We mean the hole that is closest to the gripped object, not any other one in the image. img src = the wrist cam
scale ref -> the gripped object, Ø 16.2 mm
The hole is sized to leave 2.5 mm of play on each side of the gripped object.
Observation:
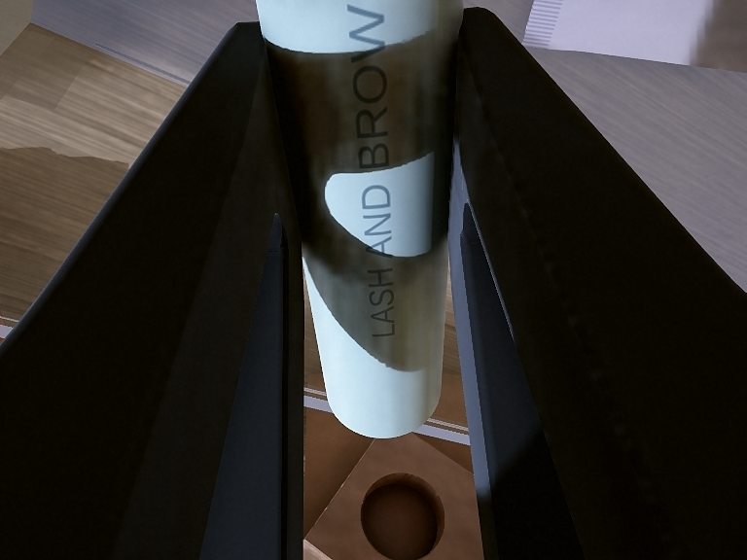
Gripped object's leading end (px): (383, 387)
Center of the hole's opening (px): (403, 515)
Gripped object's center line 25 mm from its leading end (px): (376, 273)
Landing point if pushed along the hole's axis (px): (345, 516)
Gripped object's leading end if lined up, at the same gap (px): (482, 387)

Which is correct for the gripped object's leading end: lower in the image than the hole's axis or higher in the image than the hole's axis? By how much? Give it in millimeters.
0.7 mm lower

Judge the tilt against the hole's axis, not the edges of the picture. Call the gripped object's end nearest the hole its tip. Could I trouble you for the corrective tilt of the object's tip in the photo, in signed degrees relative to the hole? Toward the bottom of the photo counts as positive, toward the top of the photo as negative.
-7°

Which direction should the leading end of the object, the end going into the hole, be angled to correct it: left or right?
left

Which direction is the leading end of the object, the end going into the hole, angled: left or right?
right
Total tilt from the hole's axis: 11°
